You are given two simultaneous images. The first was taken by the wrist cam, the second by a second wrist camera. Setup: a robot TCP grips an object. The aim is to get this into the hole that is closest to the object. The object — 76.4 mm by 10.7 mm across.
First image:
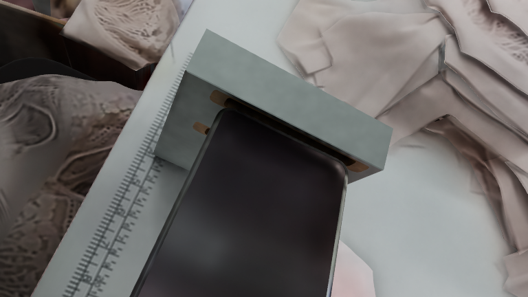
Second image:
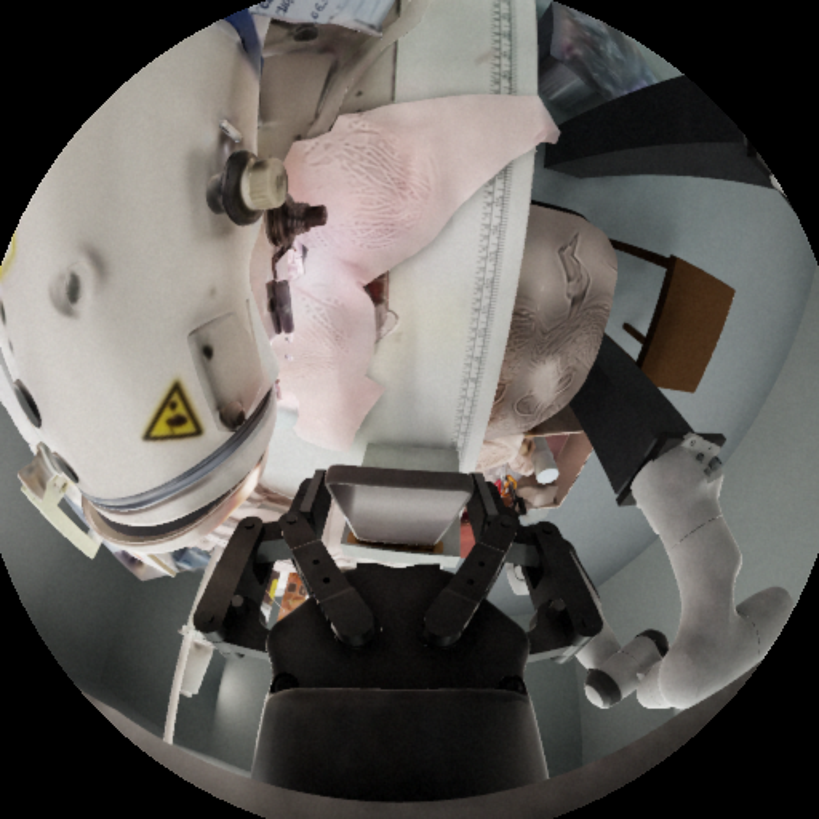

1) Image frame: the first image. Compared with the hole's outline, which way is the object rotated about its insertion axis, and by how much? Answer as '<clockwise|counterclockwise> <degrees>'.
counterclockwise 3
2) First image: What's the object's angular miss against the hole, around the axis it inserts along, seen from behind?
3 degrees counterclockwise
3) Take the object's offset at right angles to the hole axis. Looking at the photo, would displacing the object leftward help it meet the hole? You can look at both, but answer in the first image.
No
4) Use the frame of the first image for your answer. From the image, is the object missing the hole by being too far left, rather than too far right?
Yes
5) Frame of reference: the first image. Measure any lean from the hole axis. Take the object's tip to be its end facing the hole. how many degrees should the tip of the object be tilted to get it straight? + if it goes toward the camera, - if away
+16°
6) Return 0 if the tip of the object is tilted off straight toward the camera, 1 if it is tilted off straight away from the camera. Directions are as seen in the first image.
1
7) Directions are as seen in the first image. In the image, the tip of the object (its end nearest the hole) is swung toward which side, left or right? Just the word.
left
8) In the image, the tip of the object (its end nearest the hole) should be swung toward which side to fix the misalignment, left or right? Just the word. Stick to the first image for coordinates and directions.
right
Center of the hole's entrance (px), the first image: [290, 134]
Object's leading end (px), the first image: [285, 138]
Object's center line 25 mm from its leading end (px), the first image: [274, 174]
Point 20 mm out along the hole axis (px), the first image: [279, 167]
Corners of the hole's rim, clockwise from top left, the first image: [228, 96], [357, 161], [346, 167], [222, 105]
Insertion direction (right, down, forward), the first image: [0.32, -0.86, 0.40]
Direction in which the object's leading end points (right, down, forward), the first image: [0.25, -0.72, 0.65]
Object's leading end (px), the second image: [396, 538]
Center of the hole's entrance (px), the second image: [395, 542]
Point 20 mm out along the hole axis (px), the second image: [395, 533]
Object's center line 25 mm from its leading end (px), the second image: [396, 533]
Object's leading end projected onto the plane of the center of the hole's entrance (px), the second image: [396, 539]
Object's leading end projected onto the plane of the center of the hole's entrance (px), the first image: [286, 135]
